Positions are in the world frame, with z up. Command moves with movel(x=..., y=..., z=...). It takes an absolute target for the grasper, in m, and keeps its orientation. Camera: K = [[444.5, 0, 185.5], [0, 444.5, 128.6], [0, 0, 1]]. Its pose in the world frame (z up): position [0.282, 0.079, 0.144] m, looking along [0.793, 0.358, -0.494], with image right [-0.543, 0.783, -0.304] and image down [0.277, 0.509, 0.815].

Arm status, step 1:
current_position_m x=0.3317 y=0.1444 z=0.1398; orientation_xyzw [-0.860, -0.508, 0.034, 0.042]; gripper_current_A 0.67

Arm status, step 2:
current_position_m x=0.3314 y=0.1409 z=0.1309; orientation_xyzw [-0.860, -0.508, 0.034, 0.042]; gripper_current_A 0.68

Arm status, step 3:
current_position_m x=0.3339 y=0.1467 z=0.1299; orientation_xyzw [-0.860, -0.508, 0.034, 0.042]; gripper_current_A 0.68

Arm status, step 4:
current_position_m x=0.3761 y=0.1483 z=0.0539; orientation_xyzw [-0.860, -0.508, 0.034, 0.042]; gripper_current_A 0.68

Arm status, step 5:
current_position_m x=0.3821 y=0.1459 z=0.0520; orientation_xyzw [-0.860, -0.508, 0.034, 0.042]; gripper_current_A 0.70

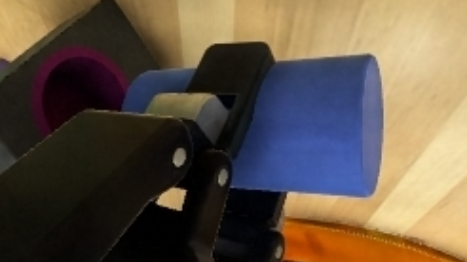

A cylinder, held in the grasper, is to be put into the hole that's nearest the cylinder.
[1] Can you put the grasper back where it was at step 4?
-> movel(x=0.3761, y=0.1483, z=0.0539)
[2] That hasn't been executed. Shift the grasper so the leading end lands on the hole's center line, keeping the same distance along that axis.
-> movel(x=0.3802, y=0.1379, z=0.0396)
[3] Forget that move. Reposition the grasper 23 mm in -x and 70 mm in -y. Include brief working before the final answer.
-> Now at x=0.3821 y=0.1459 z=0.0520
Move by x=-0.0230 y=-0.0700 z=0.0000
x: 0.3821 - 0.0230 = 0.3591
y: 0.1459 - 0.0700 = 0.0759
z: 0.0520 + 0.0000 = 0.0520
=> movel(x=0.3591, y=0.0759, z=0.0520)
